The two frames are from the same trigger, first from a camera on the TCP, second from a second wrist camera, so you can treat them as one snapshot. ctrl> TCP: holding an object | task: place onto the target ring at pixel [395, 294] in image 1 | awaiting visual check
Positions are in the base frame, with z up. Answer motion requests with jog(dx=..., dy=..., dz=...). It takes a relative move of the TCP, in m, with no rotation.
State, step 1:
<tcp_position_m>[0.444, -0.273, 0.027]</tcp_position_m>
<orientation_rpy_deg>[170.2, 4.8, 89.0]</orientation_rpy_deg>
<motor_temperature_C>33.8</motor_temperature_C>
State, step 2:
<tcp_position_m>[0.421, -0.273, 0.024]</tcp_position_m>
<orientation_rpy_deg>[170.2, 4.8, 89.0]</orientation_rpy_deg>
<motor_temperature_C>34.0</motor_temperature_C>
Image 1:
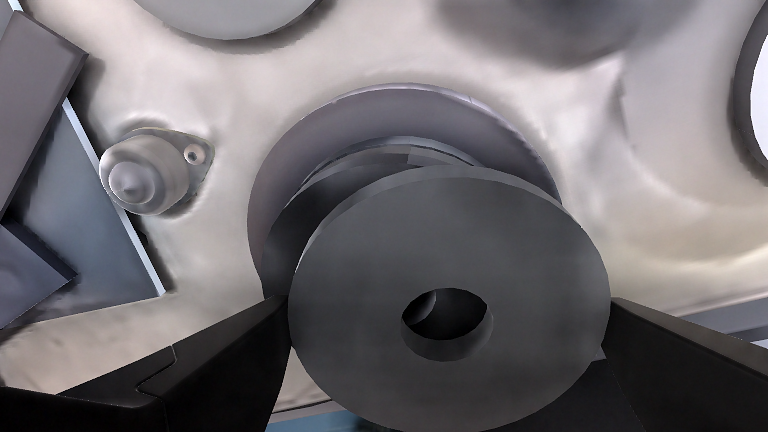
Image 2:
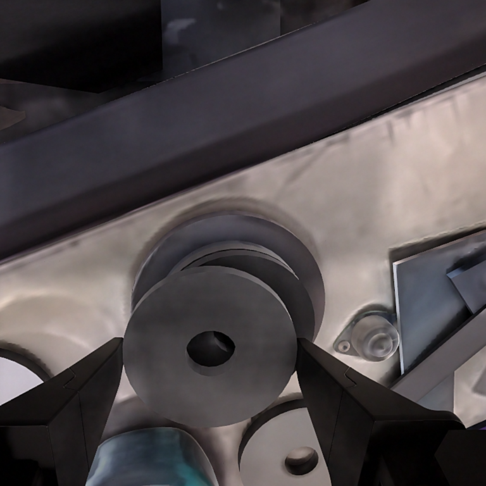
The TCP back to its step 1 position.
jog(dx=0.023, dy=0.000, dz=0.003)
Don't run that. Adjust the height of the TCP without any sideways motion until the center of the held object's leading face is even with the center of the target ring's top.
jog(dx=0.000, dy=0.000, dz=-0.007)
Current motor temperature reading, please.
34.0 C
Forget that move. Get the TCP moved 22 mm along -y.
jog(dx=0.000, dy=-0.022, dz=0.000)
